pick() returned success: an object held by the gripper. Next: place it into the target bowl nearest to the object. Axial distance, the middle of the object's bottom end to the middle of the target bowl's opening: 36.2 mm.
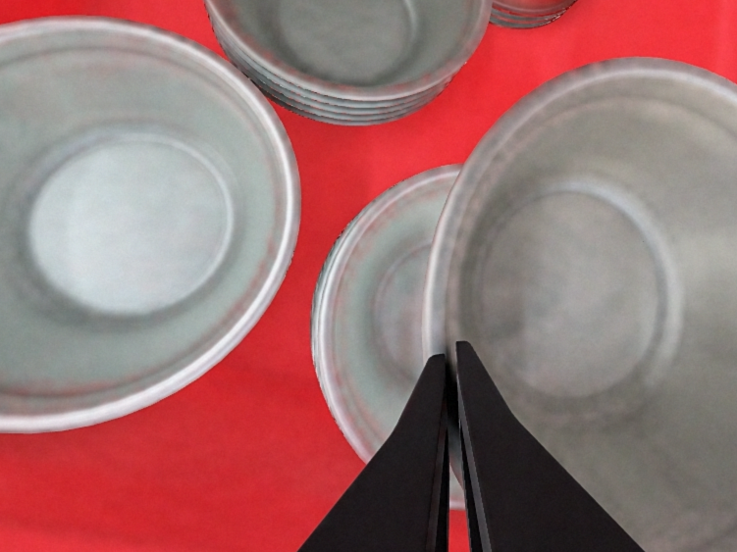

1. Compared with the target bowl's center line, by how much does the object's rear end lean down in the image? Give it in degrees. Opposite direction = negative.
4.6
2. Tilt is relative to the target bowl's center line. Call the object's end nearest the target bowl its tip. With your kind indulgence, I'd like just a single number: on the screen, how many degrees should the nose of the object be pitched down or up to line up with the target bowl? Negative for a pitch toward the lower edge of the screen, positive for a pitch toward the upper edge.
-4.6°
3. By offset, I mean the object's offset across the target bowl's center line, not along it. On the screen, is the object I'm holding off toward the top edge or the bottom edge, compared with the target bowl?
top
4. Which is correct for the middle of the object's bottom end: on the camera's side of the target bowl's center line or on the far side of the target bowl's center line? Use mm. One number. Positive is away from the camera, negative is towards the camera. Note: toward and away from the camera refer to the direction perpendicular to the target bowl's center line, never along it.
18.3
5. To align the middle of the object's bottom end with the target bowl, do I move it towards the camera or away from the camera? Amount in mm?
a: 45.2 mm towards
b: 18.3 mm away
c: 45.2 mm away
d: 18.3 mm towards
d
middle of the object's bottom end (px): (572, 291)
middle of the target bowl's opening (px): (488, 321)
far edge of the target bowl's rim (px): (617, 335)
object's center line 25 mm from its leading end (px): (613, 299)
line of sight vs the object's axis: 32.5°
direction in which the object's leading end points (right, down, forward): [-0.26, 0.14, 0.96]
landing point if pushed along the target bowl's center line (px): (527, 290)
